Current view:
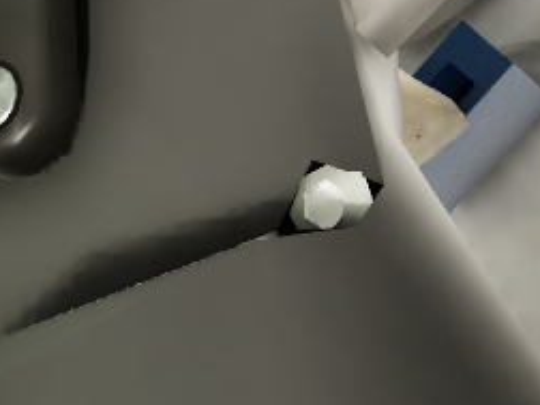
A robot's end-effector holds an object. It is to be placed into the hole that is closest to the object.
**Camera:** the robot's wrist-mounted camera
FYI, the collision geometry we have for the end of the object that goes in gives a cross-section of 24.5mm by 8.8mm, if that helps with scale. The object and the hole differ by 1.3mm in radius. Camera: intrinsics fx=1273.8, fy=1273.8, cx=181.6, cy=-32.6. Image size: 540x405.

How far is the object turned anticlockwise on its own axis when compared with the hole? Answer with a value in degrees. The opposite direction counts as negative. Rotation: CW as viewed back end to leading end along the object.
-9
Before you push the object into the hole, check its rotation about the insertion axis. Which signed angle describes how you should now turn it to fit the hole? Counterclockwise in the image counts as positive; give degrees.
+9°
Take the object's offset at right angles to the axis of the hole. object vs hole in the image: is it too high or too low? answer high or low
low
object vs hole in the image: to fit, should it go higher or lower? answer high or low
high
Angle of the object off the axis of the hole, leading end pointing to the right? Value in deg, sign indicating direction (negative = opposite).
0
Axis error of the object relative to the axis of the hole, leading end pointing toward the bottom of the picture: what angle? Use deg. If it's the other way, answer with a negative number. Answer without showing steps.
0
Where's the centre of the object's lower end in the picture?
[432, 139]
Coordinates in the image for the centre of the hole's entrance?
[432, 105]
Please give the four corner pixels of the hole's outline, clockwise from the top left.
[449, 60], [475, 83], [415, 151], [389, 126]
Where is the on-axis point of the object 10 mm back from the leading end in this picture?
[420, 132]
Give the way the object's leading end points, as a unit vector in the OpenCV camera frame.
[0.51, 0.33, 0.80]
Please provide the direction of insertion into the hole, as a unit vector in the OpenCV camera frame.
[0.50, 0.33, 0.80]
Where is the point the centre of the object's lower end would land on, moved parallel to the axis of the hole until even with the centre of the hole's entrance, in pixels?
[436, 142]
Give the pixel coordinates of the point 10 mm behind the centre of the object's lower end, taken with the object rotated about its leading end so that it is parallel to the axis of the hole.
[420, 132]
